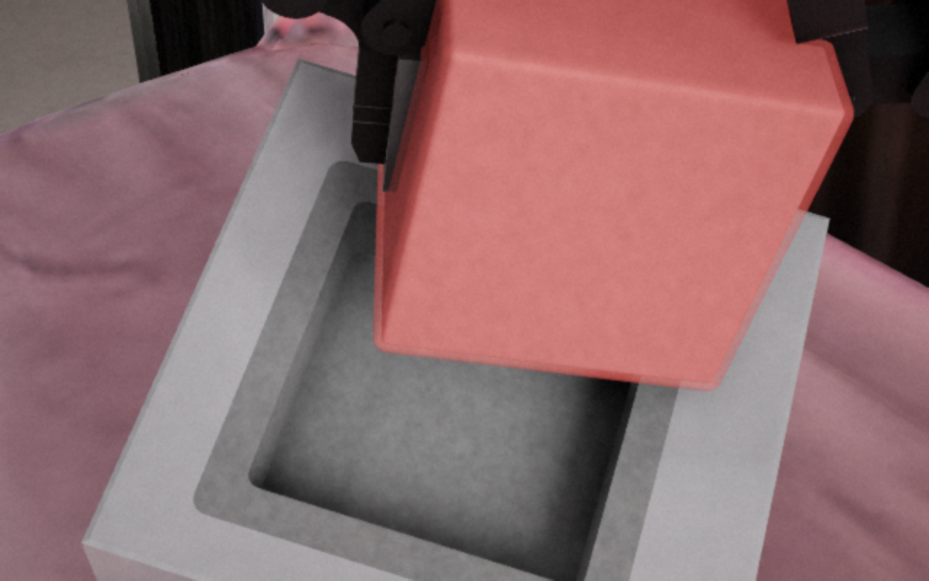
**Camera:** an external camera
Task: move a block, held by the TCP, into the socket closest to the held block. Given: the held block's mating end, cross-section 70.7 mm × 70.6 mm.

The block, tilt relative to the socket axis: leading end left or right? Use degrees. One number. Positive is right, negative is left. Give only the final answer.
-2.4
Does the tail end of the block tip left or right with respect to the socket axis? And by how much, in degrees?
2.4° right
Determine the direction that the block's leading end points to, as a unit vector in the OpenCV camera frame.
[-0.20, 0.70, 0.68]
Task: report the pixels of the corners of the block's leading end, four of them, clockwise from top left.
(378, 125), (676, 169), (721, 397), (371, 353)
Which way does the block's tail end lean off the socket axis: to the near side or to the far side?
Far side
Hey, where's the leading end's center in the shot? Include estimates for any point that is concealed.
(539, 252)
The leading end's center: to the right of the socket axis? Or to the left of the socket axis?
Right
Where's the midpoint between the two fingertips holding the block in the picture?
(557, 184)
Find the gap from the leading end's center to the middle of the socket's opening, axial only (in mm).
18.5
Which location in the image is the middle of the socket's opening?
(464, 382)
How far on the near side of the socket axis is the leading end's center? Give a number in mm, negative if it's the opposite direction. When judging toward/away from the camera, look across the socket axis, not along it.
-25.0
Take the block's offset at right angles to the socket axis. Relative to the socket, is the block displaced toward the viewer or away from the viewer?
Away from the viewer
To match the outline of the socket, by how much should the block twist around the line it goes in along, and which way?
Clockwise, 15.3°.
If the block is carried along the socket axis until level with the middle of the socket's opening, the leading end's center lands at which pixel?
(527, 293)
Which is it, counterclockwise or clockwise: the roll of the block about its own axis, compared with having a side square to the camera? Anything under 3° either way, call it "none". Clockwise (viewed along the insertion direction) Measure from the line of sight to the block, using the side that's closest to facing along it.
Counterclockwise
